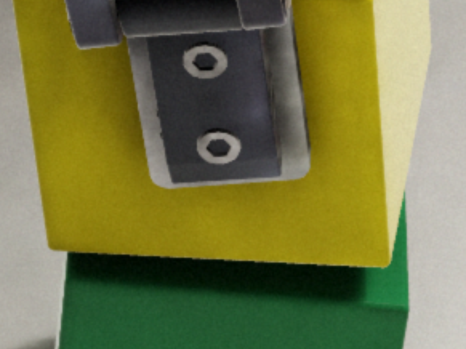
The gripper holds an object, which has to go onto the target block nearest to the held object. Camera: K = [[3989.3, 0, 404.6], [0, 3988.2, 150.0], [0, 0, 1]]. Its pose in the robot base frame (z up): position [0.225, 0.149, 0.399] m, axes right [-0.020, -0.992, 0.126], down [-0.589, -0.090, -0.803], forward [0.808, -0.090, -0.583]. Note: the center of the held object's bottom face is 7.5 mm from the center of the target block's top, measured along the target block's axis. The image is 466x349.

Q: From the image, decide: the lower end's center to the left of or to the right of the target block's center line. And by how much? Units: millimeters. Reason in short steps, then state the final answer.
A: Lower end at (244, 148), target block at (240, 190)
Gap along the axis ≈ 7.5 mm
Pushed straight on, it lands at (239, 189)
Its miss has a component of 1.6 px to the left
Scale that way ≈ 6.81 px/mm
Offset = 1.6 / 6.81 = 0.2 mm
=> Left, 0.2 mm
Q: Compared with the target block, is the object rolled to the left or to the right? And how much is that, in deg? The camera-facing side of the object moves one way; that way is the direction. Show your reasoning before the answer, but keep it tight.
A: Across its lower end, its midline runs from (78, 140) to (411, 156)
Matched to the target block, that would run from (76, 156) to (413, 140)
So it's rolled about 8° to the left
=> Left, 8 degrees
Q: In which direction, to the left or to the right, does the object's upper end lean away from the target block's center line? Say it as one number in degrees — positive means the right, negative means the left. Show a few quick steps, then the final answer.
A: Lower end at (244, 148)
10 mm back along its center line: (239, 96)
If it were straight, that would be at (251, 92)
The difference has a component of 11.7 px to the left
At about 6.93 px/mm, that's 11.7 / 6.93 = 1.7 mm
Its upper end leans asin(1.7 / 10) = 10° that way, so its lower end points to the right
=> -10
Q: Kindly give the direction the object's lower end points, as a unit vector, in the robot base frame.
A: [0.08, -0.17, -0.98]
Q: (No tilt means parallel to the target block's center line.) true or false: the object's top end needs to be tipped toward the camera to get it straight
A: false
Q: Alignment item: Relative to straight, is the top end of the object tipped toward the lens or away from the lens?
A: The top end is tipped 5° toward the lens.
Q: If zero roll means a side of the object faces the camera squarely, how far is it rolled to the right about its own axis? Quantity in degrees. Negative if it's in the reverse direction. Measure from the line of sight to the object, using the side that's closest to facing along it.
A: -13
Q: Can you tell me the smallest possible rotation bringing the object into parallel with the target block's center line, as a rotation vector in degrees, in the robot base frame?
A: [10, 5, 0]
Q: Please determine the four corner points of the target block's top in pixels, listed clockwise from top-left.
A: (79, 78), (404, 107), (411, 310), (63, 279)
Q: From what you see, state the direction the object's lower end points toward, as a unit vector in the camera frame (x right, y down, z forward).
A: [0.05, 0.75, 0.65]
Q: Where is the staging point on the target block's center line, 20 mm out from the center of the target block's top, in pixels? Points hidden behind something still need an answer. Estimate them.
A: (254, 79)
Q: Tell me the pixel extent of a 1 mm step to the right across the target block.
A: 6.8
